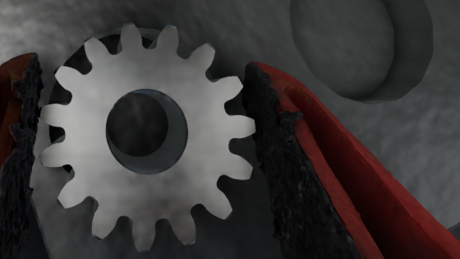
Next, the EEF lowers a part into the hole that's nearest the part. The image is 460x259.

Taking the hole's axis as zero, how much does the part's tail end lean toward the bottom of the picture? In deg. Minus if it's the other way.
0

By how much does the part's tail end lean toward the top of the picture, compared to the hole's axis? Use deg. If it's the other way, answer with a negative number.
0

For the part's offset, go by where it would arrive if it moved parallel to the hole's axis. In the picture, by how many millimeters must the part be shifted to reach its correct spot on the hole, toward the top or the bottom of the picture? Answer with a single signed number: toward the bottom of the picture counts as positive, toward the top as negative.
-2 mm

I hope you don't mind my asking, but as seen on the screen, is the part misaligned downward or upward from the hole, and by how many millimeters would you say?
Downward, 2 mm

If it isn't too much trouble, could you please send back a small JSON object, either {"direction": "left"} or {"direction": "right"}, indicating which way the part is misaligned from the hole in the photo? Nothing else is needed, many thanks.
{"direction": "left"}

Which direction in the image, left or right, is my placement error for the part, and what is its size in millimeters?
Left, 2 mm
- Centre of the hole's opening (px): (137, 114)
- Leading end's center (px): (137, 124)
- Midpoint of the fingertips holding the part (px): (141, 84)
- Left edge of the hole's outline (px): (47, 115)
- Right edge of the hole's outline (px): (221, 114)
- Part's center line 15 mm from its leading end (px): (142, 127)

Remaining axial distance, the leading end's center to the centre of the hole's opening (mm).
Hard to tell when looking along the axis: roughly 0 to 9 mm. A look from the side would settle it.
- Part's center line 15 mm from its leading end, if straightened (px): (153, 128)
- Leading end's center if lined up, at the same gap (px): (144, 115)
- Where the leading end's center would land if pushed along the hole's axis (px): (130, 122)
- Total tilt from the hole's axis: 9°
